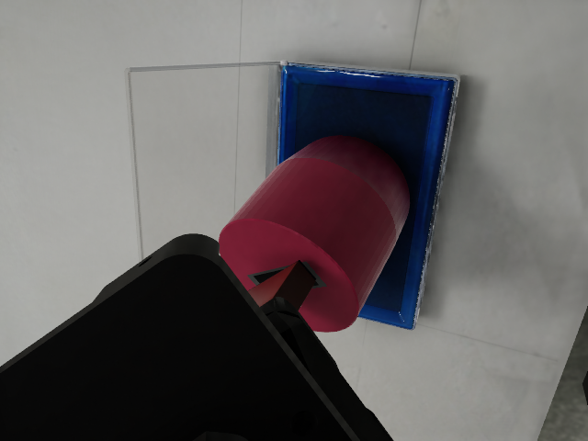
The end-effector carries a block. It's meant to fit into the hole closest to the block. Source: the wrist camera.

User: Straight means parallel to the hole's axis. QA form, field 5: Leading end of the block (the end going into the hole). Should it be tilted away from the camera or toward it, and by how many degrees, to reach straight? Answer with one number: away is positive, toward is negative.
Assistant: -15.5°

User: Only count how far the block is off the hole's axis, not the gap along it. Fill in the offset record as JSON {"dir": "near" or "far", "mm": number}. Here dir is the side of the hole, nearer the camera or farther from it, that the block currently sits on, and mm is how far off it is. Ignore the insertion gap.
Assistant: {"dir": "near", "mm": 7.5}

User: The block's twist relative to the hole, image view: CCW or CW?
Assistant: CCW

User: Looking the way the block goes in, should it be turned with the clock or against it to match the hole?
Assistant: With it
